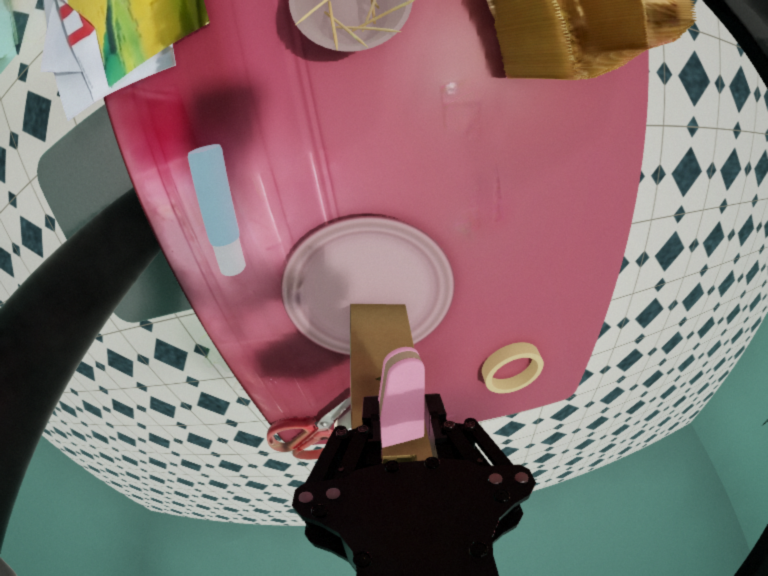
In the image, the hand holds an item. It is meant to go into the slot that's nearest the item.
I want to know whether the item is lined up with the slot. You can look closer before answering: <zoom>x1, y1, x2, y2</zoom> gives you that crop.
<zoom>310, 300, 530, 520</zoom>
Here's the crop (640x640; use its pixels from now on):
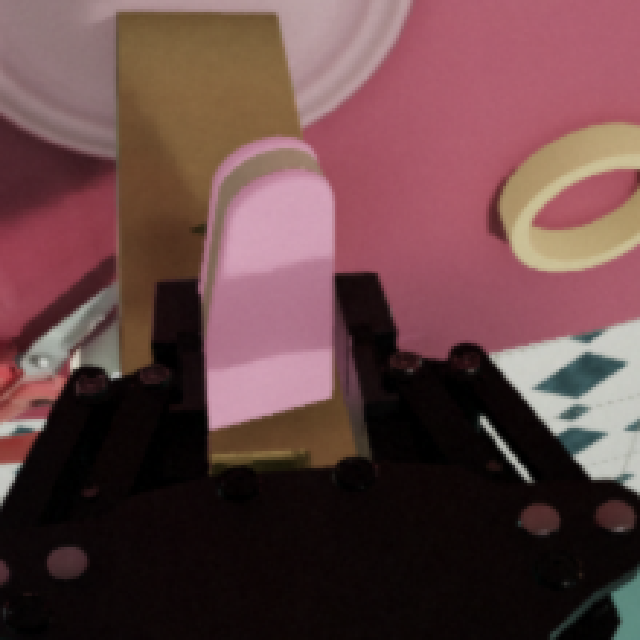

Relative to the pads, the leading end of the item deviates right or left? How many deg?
left, 1°

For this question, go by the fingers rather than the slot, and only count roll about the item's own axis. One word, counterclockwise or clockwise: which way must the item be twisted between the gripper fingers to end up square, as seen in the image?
clockwise

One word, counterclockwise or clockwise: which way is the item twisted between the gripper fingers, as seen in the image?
counterclockwise

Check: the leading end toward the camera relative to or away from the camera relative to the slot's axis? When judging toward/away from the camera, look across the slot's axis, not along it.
away

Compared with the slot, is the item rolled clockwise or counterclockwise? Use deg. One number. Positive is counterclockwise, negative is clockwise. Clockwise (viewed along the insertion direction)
+11

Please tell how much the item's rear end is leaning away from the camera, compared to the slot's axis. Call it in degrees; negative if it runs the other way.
-3

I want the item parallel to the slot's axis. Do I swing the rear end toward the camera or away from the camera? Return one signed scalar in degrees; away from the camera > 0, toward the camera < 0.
+3
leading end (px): (257, 398)
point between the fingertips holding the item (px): (267, 304)
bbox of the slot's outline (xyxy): [159, 448, 317, 505]
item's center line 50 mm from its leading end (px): (270, 271)
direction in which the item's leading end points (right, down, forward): [-0.01, 0.78, 0.62]
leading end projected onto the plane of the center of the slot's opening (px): (252, 420)
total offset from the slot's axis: 15 mm
